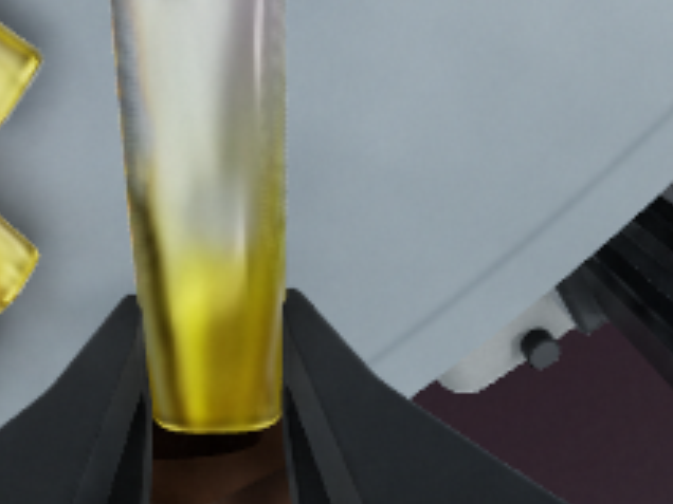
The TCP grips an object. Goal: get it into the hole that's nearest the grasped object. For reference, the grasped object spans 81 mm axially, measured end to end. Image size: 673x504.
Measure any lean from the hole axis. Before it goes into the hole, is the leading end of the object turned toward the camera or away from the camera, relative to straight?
away
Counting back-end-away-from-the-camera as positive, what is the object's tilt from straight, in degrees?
-8 degrees
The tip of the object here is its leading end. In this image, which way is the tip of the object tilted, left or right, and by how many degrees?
Left, 5 degrees
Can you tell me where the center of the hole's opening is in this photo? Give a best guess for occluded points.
[192, 434]
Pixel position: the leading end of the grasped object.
[217, 414]
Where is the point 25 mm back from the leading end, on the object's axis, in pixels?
[211, 288]
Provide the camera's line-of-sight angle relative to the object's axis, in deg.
46
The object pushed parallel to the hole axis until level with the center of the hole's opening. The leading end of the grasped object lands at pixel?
[220, 430]
